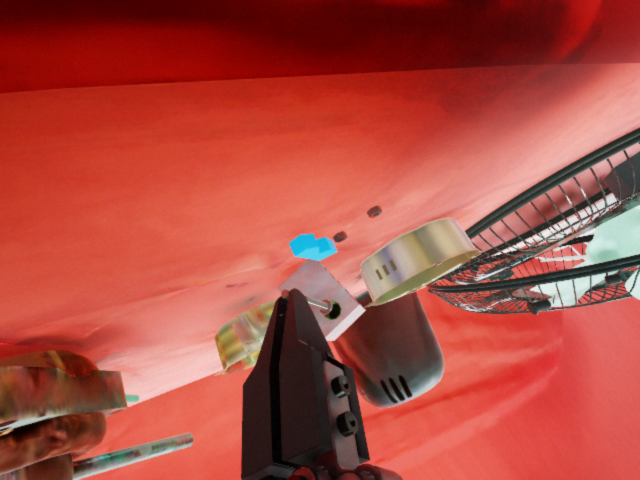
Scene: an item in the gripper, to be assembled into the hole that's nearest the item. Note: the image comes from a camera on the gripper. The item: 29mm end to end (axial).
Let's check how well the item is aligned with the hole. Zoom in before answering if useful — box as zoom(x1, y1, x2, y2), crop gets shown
zoom(270, 260, 370, 360)
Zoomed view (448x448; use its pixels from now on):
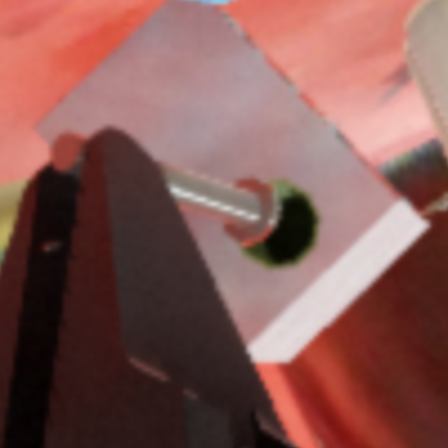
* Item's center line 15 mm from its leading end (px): (166, 183)

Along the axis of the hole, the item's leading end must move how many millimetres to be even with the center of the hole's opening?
Hard to tell from nearly end-on: roughly 13 to 32 mm. A side view would help.
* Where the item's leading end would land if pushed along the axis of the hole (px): (301, 232)

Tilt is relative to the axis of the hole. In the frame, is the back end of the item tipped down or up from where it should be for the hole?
up
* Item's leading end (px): (261, 214)

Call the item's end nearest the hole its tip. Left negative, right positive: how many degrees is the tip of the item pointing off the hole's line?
24.1°

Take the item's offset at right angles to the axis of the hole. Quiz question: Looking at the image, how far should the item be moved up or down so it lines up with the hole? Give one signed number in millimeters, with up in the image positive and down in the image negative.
+1.0 mm

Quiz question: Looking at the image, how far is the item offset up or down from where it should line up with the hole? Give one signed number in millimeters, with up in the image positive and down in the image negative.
-1.0 mm
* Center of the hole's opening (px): (276, 223)
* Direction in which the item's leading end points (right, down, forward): [0.59, 0.32, 0.74]
